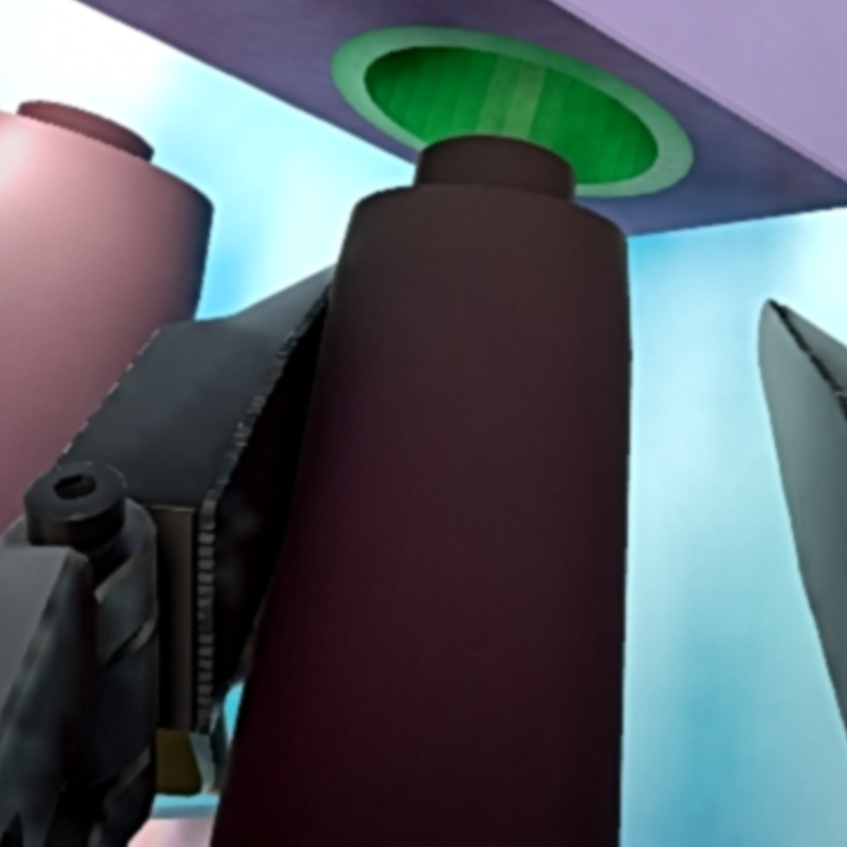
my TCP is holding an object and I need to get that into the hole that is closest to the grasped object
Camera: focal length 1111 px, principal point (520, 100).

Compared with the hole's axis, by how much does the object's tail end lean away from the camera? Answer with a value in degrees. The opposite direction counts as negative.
-1.2

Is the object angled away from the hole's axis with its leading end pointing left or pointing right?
left

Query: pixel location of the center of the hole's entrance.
(509, 122)

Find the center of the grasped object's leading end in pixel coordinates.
(497, 160)

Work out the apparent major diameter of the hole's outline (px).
304 px

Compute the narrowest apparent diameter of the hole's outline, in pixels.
114 px

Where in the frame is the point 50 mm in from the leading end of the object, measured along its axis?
(446, 622)

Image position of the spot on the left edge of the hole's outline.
(363, 80)

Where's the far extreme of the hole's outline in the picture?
(495, 170)

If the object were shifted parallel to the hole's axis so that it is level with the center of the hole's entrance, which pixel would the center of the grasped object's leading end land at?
(508, 122)
